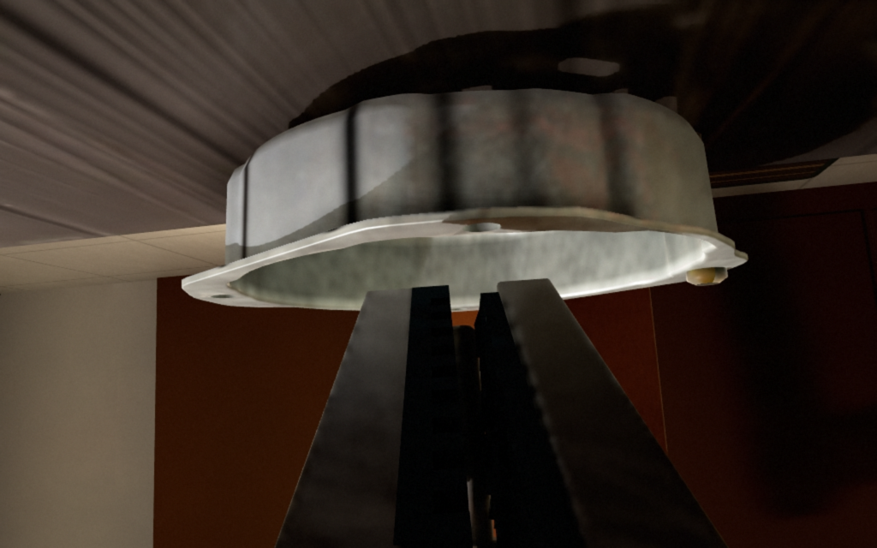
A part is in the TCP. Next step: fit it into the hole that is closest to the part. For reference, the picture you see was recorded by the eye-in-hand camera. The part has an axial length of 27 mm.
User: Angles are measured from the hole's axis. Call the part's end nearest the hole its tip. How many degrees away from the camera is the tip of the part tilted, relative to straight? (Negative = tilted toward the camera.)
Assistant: 5.1°

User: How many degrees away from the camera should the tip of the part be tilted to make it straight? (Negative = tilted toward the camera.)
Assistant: -5.1°

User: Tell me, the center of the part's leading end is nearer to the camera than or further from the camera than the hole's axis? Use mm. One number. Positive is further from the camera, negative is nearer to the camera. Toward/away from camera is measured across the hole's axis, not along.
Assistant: 3.4

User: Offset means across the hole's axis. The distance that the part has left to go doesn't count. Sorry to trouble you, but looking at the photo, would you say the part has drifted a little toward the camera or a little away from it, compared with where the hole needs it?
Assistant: away

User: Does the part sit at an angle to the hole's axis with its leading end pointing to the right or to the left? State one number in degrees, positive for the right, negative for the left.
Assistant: -1.0

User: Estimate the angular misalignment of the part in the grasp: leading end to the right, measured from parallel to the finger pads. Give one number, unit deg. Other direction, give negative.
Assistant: 0.0
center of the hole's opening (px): (481,227)
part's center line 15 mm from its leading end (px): (468,452)
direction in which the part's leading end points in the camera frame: [-0.07, -0.97, 0.25]
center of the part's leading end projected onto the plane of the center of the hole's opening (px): (453,235)
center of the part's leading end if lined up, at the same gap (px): (488,323)
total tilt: 5.2°
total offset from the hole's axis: 4.9 mm
